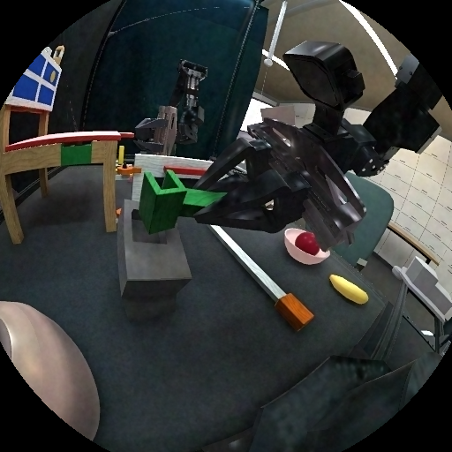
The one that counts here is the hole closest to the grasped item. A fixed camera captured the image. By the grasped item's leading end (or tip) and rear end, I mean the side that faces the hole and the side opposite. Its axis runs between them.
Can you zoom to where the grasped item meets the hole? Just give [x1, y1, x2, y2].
[100, 150, 220, 270]
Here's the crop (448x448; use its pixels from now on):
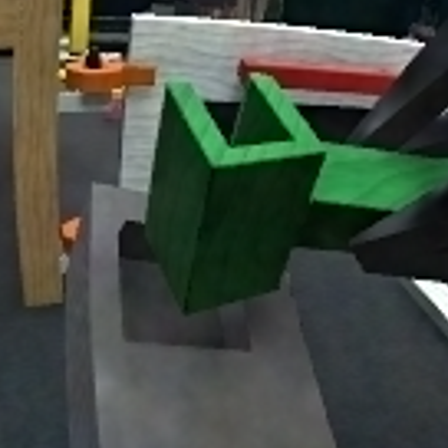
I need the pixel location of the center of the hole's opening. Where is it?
(181, 283)
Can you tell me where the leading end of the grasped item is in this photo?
(206, 256)
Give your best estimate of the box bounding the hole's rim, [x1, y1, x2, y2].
[117, 218, 252, 351]
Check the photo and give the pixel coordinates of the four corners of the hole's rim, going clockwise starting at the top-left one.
(117, 218), (229, 236), (252, 351), (123, 341)
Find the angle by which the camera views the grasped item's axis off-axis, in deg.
43.5 degrees
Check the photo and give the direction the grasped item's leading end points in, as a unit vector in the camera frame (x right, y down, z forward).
[-0.42, 0.64, 0.64]
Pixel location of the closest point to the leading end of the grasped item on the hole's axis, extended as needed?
(186, 271)
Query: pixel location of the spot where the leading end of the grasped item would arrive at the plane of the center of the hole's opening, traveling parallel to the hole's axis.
(201, 267)
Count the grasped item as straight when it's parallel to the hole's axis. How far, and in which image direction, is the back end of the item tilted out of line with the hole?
10.0° to the left
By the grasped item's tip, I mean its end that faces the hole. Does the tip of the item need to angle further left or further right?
Further left
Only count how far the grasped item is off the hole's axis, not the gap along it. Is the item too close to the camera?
No.
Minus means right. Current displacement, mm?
-3 mm
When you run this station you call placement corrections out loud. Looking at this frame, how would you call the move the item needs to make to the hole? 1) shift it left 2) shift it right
1
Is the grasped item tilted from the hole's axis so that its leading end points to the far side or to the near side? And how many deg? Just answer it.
Far side, 4.5 degrees
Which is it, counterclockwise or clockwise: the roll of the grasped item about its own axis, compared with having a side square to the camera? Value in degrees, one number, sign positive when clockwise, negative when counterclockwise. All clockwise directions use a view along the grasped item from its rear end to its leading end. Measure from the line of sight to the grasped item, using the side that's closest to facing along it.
-32.2
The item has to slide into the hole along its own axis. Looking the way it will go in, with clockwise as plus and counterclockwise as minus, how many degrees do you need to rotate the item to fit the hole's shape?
+16.5°
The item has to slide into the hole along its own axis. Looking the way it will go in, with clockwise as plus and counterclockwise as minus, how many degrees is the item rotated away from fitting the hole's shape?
-16.5°
